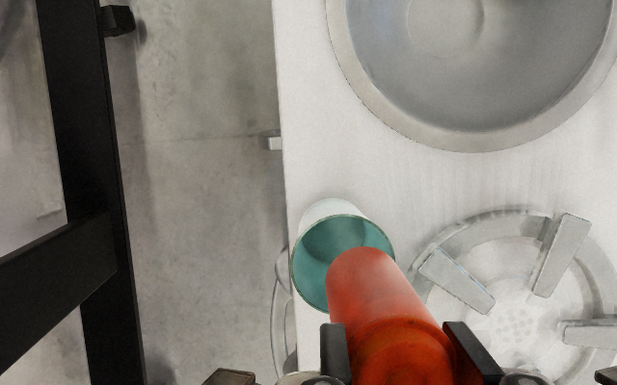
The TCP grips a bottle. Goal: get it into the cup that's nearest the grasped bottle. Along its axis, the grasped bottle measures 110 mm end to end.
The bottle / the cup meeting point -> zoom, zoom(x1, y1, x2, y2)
zoom(230, 95, 520, 385)
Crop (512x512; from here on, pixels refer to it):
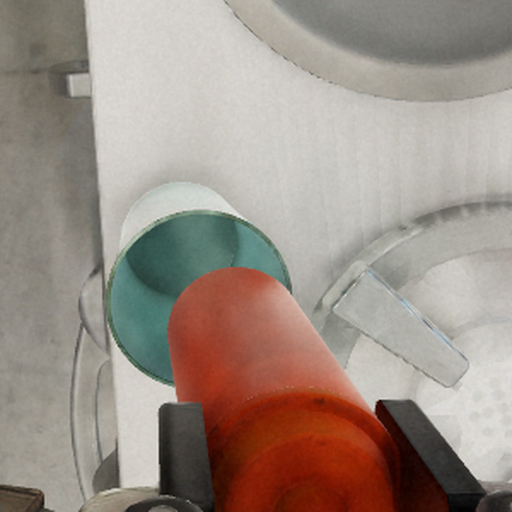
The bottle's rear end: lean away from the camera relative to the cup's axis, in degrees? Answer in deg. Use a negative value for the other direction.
-1
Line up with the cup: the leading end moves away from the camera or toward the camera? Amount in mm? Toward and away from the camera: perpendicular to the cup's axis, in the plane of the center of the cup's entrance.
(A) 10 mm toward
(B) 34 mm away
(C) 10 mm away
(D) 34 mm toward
A
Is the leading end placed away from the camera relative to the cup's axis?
yes
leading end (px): (234, 331)
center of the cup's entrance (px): (199, 301)
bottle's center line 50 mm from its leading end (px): (266, 410)
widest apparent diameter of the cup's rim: 179 px
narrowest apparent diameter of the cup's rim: 170 px
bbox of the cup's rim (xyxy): [110, 214, 288, 385]
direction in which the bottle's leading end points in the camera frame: [-0.03, -0.15, 0.99]
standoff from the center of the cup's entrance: 1 mm
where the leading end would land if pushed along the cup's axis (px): (233, 330)
